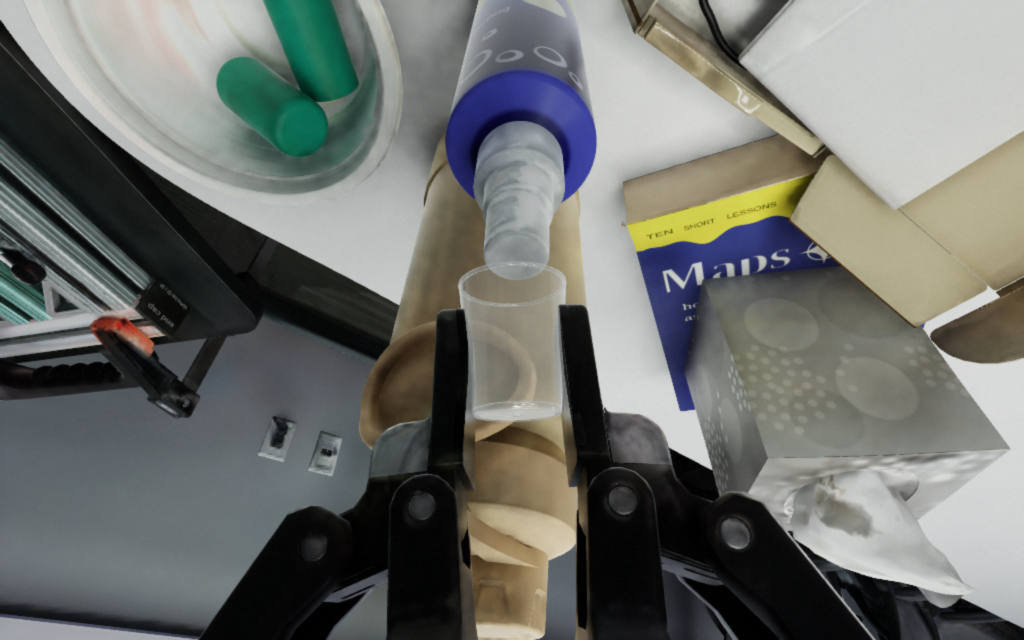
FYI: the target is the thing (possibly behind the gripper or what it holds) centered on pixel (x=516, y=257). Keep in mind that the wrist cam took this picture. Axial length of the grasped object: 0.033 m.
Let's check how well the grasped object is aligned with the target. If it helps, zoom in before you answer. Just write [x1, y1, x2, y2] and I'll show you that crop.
[290, 80, 610, 400]
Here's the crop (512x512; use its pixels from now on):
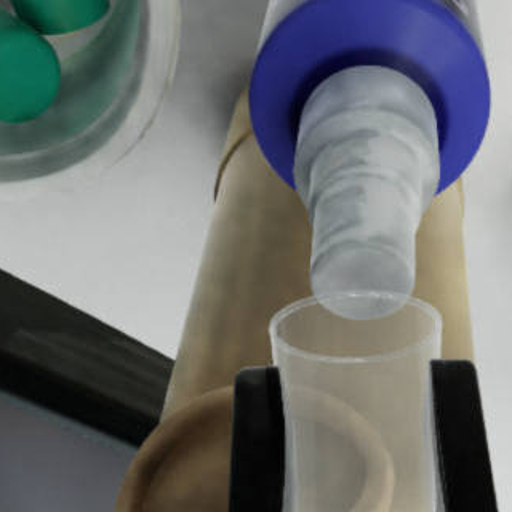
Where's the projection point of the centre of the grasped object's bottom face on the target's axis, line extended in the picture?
[360, 315]
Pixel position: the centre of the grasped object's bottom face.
[355, 327]
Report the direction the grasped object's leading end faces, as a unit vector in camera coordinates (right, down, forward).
[-0.03, -0.94, 0.33]
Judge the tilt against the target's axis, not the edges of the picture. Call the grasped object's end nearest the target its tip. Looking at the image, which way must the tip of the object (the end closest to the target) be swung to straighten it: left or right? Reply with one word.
right
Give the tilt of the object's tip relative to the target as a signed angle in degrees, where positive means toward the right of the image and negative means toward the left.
-4.3°
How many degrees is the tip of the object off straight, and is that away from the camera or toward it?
21.6°, toward the camera
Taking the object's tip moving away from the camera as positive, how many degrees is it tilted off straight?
-21.6°
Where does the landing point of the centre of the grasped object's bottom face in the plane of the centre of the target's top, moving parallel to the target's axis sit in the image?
[357, 295]
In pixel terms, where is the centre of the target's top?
[362, 283]
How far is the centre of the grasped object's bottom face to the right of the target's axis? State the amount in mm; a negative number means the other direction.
-0.7
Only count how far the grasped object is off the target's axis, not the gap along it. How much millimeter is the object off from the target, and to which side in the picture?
0.7 mm to the left
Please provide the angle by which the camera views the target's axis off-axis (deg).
41.7°
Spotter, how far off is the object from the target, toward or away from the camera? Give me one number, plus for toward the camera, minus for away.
-2.7 mm
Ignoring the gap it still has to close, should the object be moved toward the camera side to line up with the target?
Yes
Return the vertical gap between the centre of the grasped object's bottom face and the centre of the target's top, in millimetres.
7.6 mm
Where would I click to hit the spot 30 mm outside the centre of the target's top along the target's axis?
[356, 428]
